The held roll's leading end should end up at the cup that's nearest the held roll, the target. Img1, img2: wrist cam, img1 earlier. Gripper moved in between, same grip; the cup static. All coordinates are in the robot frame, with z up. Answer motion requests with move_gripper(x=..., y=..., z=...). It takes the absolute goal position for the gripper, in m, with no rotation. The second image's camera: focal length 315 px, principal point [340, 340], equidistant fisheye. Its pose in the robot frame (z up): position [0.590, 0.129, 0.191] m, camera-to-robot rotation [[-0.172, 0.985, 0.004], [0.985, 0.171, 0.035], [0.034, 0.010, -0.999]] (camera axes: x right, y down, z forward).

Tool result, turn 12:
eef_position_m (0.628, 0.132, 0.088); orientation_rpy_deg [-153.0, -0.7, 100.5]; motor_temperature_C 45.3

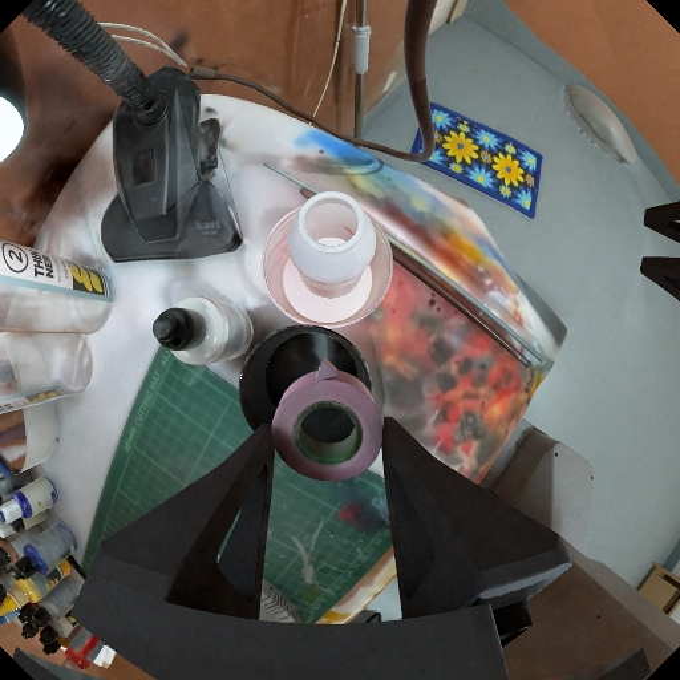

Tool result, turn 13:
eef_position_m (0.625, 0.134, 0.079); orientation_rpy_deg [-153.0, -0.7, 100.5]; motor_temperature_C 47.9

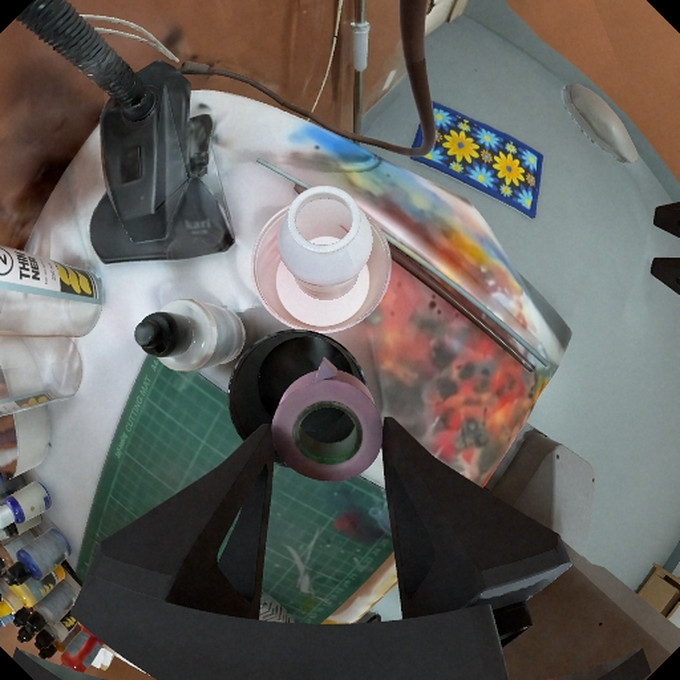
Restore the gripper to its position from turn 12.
move_gripper(x=0.628, y=0.132, z=0.088)
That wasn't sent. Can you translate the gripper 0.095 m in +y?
move_gripper(x=0.625, y=0.229, z=0.079)
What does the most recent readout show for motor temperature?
47.9 C
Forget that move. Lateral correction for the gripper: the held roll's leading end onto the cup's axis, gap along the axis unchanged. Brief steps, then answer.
Now at (0.625, 0.134, 0.079)
Move by (-0.003, -0.014, 0.000)
x: 0.625 - 0.003 = 0.622
y: 0.134 - 0.014 = 0.120
z: 0.079 + 0.000 = 0.079
Answer: move_gripper(x=0.622, y=0.120, z=0.079)
